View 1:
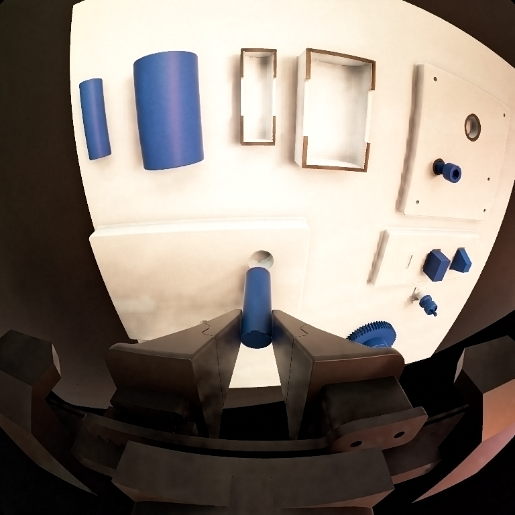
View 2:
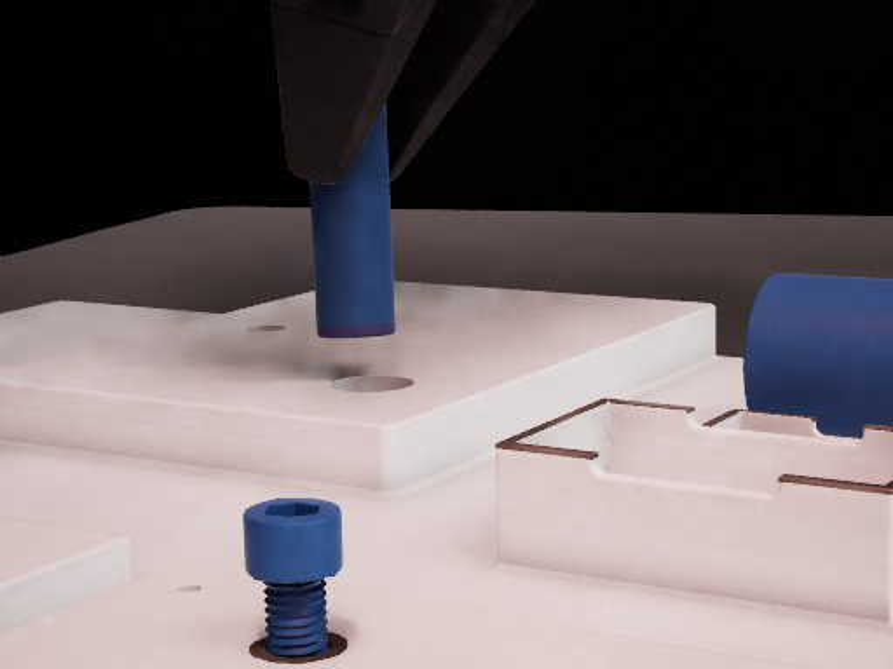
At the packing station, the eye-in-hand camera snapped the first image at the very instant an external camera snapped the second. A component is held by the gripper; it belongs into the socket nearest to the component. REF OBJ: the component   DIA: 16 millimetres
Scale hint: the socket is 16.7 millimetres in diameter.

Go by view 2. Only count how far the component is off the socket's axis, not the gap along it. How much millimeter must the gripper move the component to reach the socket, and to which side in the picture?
2.8 mm to the right
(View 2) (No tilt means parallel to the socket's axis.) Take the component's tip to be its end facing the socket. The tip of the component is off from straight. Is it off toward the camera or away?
toward
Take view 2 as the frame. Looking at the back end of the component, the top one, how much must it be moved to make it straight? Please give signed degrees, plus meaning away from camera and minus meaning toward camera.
-6°
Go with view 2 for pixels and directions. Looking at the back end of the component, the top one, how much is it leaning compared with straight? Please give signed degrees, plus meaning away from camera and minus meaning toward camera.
+6°
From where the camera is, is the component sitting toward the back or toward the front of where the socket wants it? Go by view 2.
back
